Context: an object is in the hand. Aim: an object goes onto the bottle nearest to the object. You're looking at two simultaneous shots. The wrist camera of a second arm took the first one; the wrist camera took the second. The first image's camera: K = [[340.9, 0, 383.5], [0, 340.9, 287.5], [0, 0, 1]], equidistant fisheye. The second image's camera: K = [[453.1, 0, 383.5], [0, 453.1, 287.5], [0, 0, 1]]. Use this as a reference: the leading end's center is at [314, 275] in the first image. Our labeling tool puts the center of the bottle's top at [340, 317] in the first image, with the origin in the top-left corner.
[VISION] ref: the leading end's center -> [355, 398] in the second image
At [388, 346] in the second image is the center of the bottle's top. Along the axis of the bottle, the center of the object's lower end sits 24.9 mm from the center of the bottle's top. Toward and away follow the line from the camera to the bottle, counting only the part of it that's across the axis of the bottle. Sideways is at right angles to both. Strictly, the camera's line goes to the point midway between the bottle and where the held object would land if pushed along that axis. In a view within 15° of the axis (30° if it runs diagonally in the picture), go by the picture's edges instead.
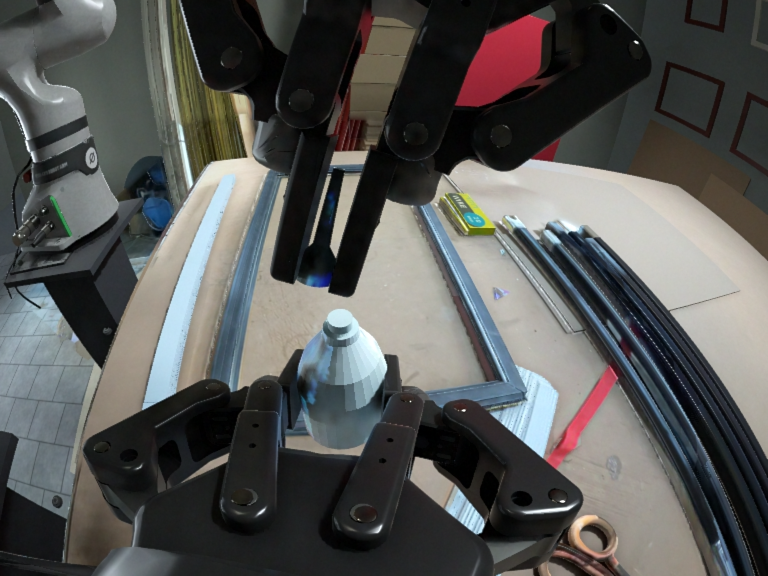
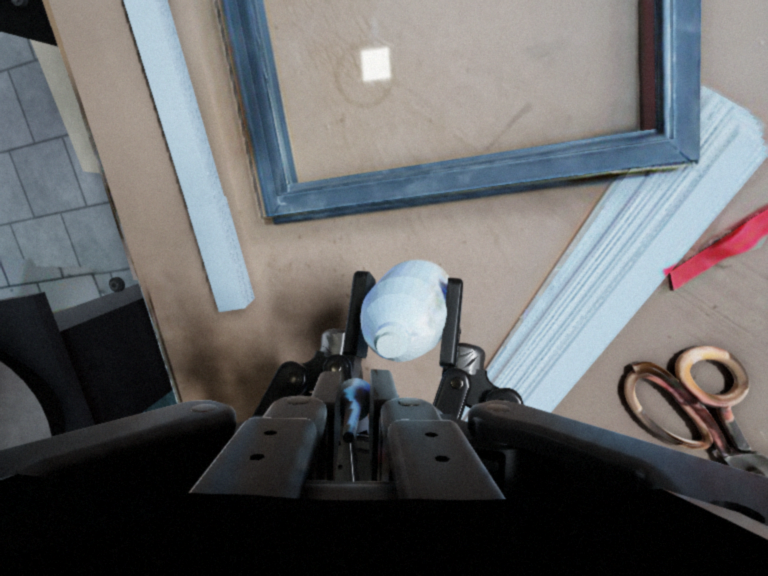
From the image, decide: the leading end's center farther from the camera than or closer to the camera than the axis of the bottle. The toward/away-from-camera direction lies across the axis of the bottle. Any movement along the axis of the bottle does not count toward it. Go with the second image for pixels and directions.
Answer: Farther
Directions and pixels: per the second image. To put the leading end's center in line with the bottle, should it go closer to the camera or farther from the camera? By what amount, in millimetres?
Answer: Closer, 9.7 mm
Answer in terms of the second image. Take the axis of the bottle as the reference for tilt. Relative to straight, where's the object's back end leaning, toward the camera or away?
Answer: It's leaning toward the camera.
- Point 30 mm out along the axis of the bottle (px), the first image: [337, 246]
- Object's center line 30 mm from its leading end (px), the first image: [337, 173]
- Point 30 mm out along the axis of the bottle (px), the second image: [368, 385]
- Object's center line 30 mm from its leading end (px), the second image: [348, 433]
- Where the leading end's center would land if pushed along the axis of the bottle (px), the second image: [372, 365]
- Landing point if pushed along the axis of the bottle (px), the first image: [320, 333]
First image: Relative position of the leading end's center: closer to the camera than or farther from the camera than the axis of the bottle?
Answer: Closer
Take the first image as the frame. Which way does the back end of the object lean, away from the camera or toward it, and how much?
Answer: Away from the camera, 11 degrees.
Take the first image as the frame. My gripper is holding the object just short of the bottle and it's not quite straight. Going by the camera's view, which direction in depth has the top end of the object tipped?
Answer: Away from the camera
